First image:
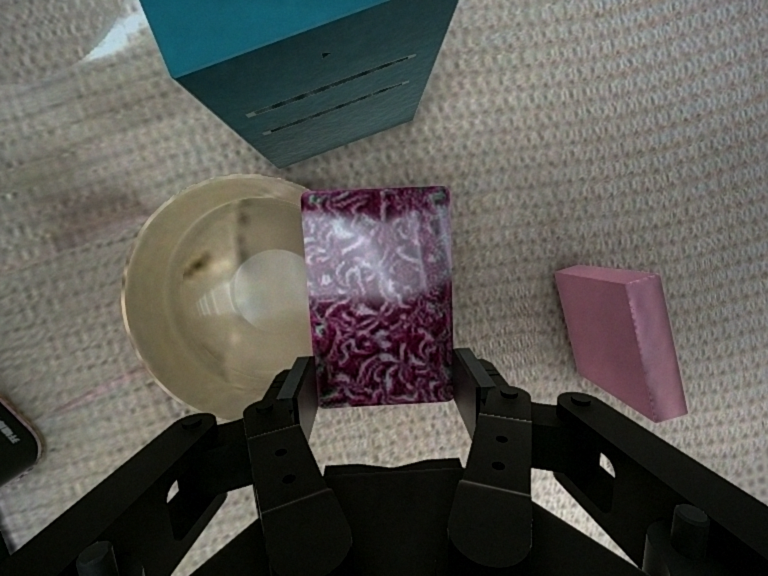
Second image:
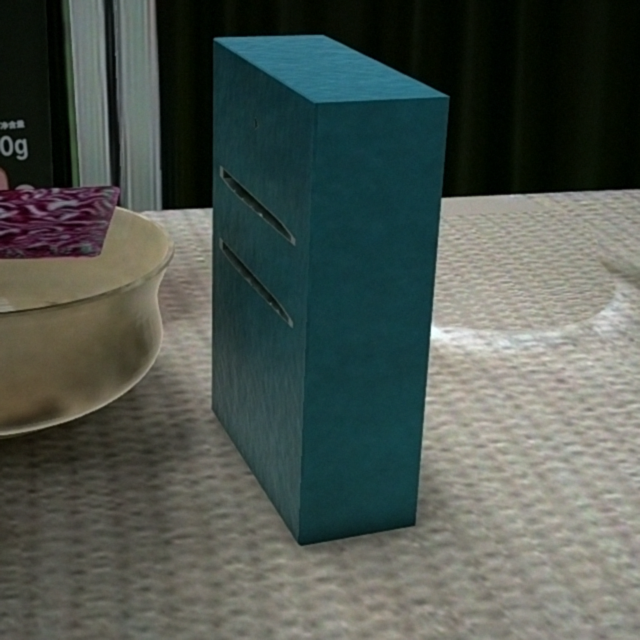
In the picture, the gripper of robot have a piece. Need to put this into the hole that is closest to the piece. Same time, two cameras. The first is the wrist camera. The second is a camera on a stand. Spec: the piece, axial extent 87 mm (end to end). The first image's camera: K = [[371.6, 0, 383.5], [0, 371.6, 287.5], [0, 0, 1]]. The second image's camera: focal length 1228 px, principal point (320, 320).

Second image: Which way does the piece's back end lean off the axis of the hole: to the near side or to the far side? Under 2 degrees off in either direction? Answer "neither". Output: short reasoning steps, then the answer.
If it were straight, the piece would be seen about 79° from end-on
It's seen about 96° from end-on
Its back end leans 96 - 79 = 17° to the far side, so its leading end points to the near side
Final answer: Far side
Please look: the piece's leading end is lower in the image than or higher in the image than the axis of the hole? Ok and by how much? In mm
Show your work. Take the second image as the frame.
Leading end at (111, 219), hole at (254, 204)
Gap along the axis ≈ 39.8 mm
Pushed straight in, it lands at (257, 208)
Its miss has a component of 3.5 px toward the bottom of the picture
Scale that way ≈ 3.7 px/mm
Offset = 3.5 / 3.7 = 0.9 mm
Final answer: 0.9 mm lower
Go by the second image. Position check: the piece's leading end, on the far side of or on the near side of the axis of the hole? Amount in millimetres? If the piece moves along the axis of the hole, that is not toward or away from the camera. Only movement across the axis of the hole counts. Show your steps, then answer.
The second image: leading end at (111, 219), hole at (254, 204)
The first image: leading end at (375, 188), hole at (331, 85)
Let g be the gap along the axis, d the offset away from the second image's camera, and s the offset downward in the second image
s ≈ 1.0 mm
In the second image it looks 37.3 mm out along the axis: 0.95 g + 0.3 d = 37.3
In the first image it looks 2.4 mm across the axis (right is positive): -0.97 d + 0.26 s = 2.4
Solving: g = 40.0 mm, d = -2.2 mm
Final answer: 2.2 mm to the near side
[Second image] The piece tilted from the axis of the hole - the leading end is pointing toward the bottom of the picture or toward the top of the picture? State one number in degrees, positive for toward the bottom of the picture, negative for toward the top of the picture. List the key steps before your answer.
Leading end at (111, 219)
20 mm back along its center line: (33, 219)
If it were straight, that would be at (33, 225)
The difference has a component of 5.7 px toward the top of the picture
At about 3.92 px/mm, that's 5.7 / 3.92 = 1.5 mm
Its back end leans asin(1.5 / 20) = 4° that way, so its leading end points toward the bottom of the picture
Final answer: 4
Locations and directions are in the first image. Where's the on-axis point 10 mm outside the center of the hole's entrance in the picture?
(341, 112)
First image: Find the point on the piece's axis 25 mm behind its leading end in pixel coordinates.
(378, 254)
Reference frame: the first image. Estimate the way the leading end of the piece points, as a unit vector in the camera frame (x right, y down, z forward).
[-0.05, -0.99, -0.14]
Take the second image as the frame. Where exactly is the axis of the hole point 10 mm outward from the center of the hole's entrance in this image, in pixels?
(219, 207)
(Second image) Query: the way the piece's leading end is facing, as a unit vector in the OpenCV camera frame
[1.00, -0.01, 0.06]
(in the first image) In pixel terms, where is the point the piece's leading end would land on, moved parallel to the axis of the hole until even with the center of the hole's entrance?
(337, 83)
